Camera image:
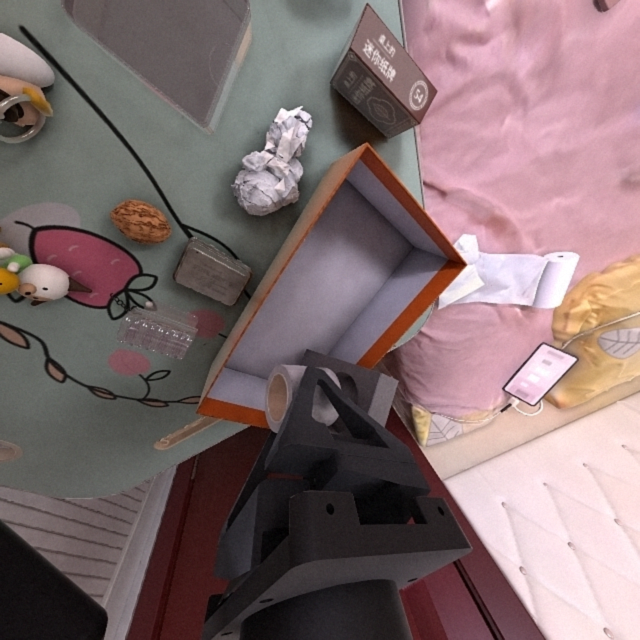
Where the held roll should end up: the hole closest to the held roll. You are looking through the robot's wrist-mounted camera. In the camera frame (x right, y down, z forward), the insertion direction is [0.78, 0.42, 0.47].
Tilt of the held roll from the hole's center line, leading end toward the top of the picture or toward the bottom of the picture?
Up

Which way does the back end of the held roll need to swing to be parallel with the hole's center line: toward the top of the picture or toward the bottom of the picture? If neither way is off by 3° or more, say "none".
Up

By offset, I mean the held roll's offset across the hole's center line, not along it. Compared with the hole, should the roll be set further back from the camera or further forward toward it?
Further back

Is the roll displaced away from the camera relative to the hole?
No

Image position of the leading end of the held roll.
[324, 395]

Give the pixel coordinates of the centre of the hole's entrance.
[336, 400]

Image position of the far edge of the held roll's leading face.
[309, 391]

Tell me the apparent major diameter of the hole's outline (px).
62

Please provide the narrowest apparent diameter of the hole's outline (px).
39

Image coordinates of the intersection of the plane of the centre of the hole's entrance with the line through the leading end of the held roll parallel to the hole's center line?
[338, 400]

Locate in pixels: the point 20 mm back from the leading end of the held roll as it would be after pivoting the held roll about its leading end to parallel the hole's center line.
[304, 389]
